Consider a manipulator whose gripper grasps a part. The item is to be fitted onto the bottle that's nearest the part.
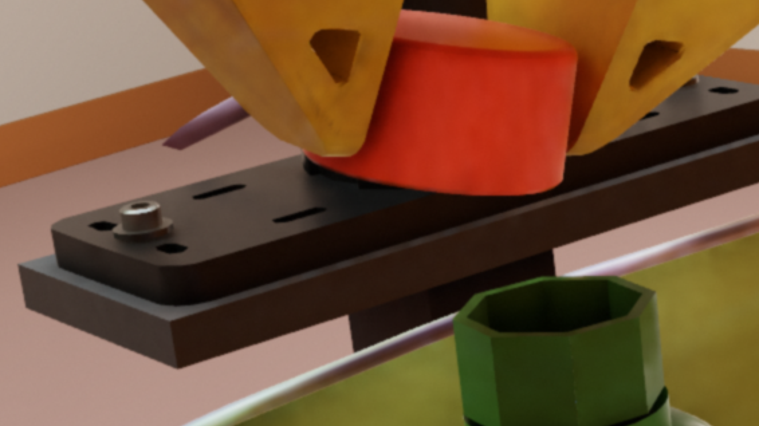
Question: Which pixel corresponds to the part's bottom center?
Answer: (432, 167)
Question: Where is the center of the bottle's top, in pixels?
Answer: (555, 304)
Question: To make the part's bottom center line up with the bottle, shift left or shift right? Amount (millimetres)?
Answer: Right, 11.2 mm
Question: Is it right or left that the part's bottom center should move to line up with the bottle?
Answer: Right
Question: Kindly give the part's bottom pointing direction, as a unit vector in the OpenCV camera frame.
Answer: [-0.13, 0.96, 0.25]
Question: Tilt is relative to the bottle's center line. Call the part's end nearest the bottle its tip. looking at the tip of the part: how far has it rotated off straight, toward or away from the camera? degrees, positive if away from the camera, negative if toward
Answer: -3°
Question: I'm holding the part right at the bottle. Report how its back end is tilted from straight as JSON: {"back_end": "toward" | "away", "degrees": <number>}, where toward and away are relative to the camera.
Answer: {"back_end": "away", "degrees": 3}
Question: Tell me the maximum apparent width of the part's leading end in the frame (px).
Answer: 261 px
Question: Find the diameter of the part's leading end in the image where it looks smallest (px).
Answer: 48 px
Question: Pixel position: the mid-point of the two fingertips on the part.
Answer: (430, 148)
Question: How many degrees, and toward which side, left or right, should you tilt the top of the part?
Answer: 13 degrees, left
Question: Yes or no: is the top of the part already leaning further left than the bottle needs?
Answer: no
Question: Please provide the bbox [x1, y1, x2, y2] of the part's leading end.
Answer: [301, 140, 560, 196]
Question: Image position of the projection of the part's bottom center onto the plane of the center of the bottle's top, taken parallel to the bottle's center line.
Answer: (452, 317)
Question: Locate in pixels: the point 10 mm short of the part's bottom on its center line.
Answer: (443, 73)
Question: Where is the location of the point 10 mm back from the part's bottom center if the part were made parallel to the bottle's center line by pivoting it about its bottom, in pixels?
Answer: (420, 74)
